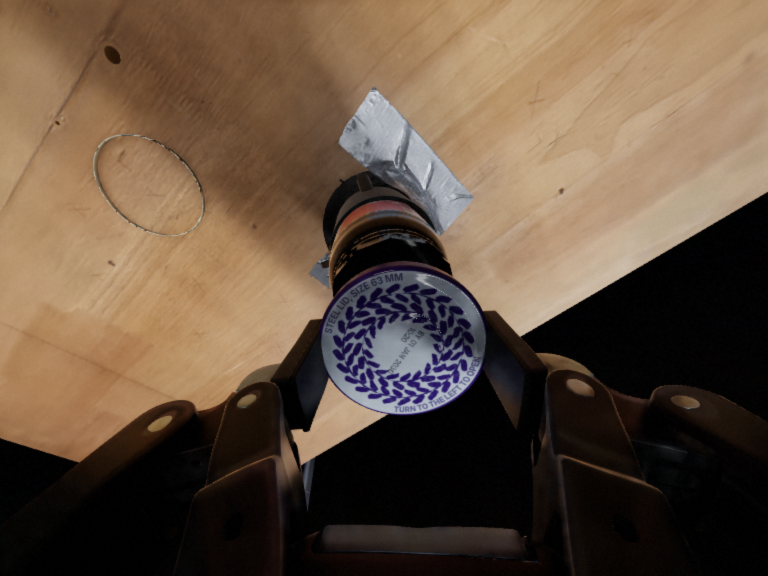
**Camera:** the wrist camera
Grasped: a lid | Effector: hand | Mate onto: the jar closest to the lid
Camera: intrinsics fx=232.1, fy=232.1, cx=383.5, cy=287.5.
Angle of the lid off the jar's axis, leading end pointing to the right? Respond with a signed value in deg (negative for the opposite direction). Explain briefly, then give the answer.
Leading end at [401, 336]
10 mm back along its center line: [403, 350]
If it were straight, that would be at [405, 353]
The difference has a component of 1.6 px to the left
At about 2.59 px/mm, that's 1.6 / 2.59 = 0.6 mm
Its tail end leans asin(0.6 / 10) = 3° that way, so its leading end points to the right
Final answer: 3

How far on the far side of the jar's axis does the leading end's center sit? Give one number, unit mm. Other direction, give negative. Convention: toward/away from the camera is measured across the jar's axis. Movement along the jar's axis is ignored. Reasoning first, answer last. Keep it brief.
Leading end at [401, 336], jar at [395, 298]
Gap along the axis ≈ 18.6 mm
Pushed straight on, it lands at [396, 312]
Its miss has a component of 13.4 px further from the camera
Scale that way ≈ 1.72 px/mm
Offset = 13.4 / 1.72 = 7.8 mm
Final answer: 7.8

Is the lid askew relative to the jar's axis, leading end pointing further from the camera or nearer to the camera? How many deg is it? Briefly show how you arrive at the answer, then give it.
Leading end at [401, 336]
10 mm back along its center line: [403, 350]
If it were straight, that would be at [405, 353]
The difference has a component of 3.6 px nearer to the camera
At about 1.92 px/mm, that's 3.6 / 1.92 = 1.9 mm
Its tail end leans asin(1.9 / 10) = 11° that way, so its leading end points further from the camera
Final answer: Further, 11°
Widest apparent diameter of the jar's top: 124 px
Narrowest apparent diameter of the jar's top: 106 px
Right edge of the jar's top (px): [455, 284]
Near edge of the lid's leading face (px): [385, 262]
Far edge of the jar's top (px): [405, 344]
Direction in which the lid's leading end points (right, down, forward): [0.02, -0.32, 0.95]
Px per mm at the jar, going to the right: 2.1
